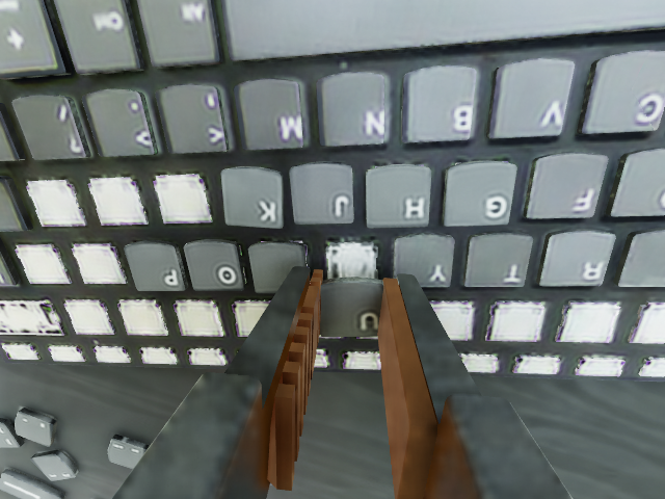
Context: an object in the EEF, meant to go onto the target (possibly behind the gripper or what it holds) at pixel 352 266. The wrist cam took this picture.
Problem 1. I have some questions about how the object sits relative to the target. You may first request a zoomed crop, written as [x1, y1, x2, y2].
[280, 210, 410, 340]
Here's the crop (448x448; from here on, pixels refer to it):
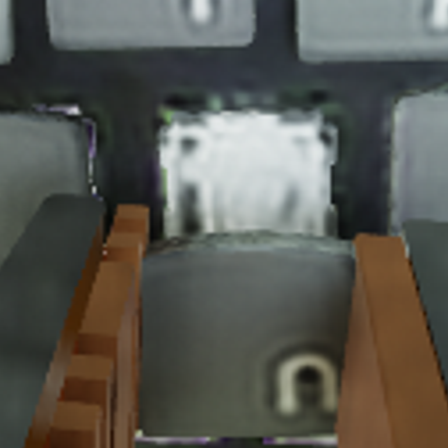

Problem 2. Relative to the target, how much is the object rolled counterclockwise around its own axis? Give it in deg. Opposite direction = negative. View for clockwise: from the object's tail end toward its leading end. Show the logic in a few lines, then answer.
Across its leading end, its midline runs from (132, 331) to (358, 327)
Matched to the target, that would run from (132, 330) to (358, 328)
So it's rolled about 1° counterclockwise
=> 1

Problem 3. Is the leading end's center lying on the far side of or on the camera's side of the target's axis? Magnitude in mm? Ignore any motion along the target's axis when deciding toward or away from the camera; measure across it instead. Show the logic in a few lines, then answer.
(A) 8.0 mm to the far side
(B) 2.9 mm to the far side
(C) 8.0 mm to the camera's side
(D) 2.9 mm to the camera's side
Leading end at (244, 329), target at (249, 195)
Gap along the axis ≈ 15.0 mm
Pushed straight on, it lands at (251, 228)
Its miss has a component of 32.6 px away from the camera
Scale that way ≈ 11.35 px/mm
Offset = 32.6 / 11.35 = 2.9 mm
=> B

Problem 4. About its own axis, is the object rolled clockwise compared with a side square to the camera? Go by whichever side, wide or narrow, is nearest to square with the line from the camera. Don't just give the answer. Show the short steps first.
Across its leading end, its midline runs from (132, 331) to (358, 327)
Square to the camera, that would run from (131, 324) to (358, 334)
So it's rolled about 4° counterclockwise
=> no

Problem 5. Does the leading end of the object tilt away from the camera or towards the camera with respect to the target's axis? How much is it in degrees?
3° towards

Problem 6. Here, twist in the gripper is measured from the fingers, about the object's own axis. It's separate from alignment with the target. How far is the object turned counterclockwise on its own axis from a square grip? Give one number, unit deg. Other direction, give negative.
7

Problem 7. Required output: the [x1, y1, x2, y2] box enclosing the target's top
[157, 114, 337, 270]

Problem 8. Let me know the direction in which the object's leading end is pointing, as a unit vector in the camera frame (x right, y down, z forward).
[0.07, -0.43, 0.90]

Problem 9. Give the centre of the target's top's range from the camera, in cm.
8.6 cm
